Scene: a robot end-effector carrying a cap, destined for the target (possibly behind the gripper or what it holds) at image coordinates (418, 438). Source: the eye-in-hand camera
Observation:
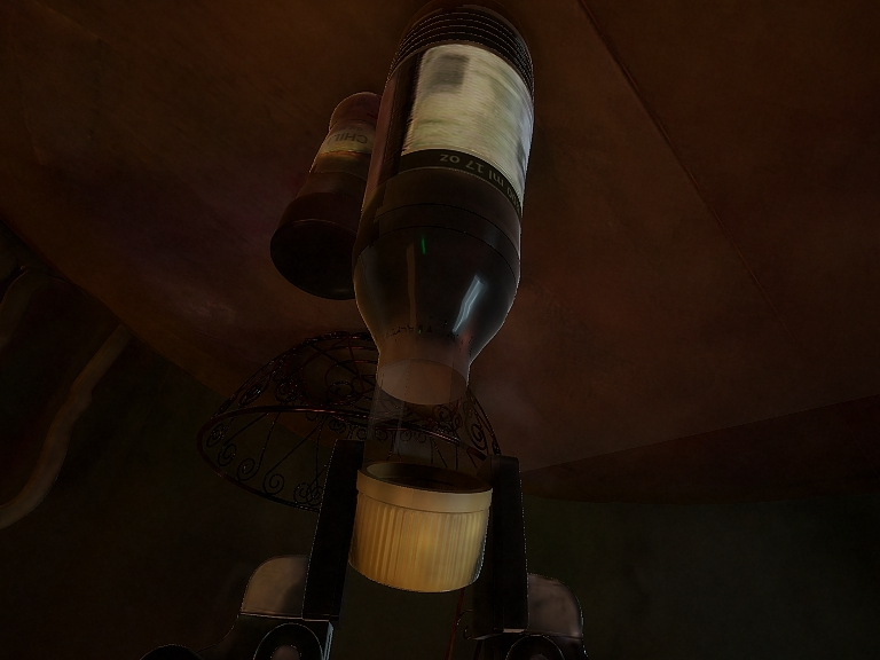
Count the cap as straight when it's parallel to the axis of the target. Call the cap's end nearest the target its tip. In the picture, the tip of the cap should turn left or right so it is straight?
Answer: left
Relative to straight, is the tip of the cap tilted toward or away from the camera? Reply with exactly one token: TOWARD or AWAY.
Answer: TOWARD
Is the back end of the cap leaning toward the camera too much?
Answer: No
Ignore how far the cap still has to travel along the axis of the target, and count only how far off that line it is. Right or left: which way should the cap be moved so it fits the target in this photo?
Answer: left
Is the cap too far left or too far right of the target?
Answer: right
